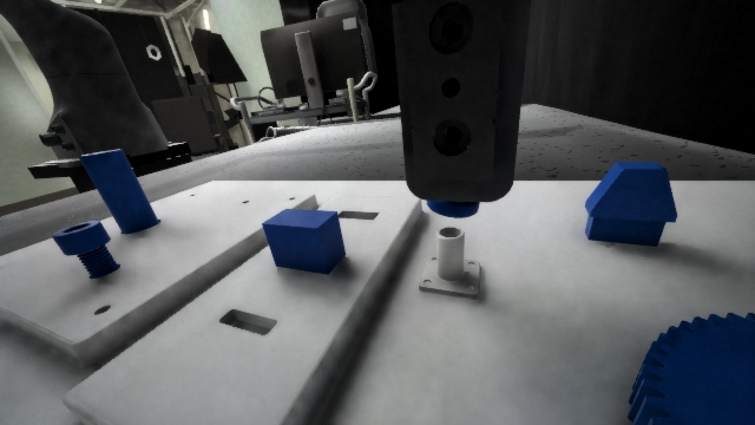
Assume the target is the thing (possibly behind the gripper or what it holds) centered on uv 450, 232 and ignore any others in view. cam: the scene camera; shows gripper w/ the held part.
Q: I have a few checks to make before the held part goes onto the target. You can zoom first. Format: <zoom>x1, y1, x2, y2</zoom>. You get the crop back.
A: <zoom>380, 160, 500, 280</zoom>
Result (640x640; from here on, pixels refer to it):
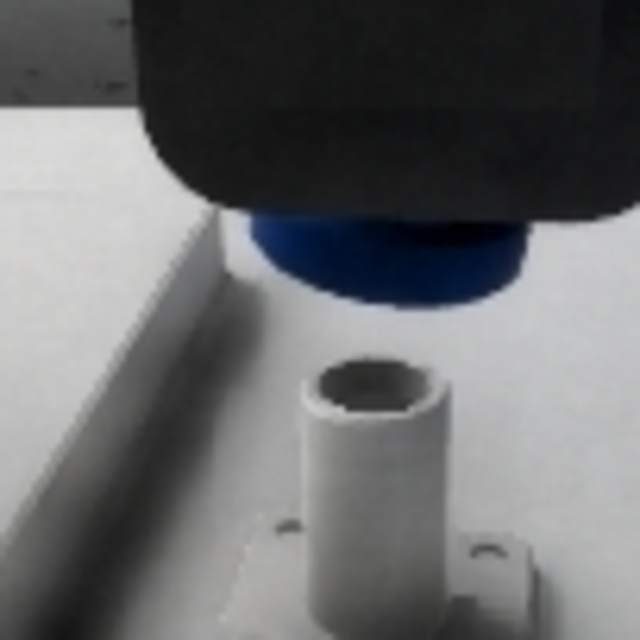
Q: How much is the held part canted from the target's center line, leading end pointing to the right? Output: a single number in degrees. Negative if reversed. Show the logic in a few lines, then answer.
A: Leading end at [381, 248]
10 mm back along its center line: [414, 59]
If it were straight, that would be at [380, 57]
The difference has a component of 34.7 px to the right
At about 21.63 px/mm, that's 34.7 / 21.63 = 1.6 mm
Its top leans asin(1.6 / 10) = 9° that way, so its leading end points to the left
Answer: -9
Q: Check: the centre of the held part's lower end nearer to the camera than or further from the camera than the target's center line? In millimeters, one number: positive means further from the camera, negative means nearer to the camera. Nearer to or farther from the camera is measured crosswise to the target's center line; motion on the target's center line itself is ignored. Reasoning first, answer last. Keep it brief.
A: Leading end at [381, 248], target at [373, 384]
Gap along the axis ≈ 10.1 mm
Pushed straight on, it lands at [382, 420]
Its miss has a component of 35.3 px nearer to the camera
Scale that way ≈ 9.01 px/mm
Offset = 35.3 / 9.01 = 3.9 mm
Answer: -3.9
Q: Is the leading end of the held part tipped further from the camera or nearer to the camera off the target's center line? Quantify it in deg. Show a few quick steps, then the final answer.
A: If it were straight, the held part would be seen about 66° from end-on
It's seen about 65° from end-on
Its top leans 66 - 65 = 1° nearer to the camera, so its leading end points further from the camera
Answer: 1° further
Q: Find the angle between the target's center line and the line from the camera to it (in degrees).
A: 61
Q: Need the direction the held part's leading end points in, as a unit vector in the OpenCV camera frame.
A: [-0.03, 0.89, 0.46]
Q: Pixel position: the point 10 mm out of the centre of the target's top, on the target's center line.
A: [372, 220]
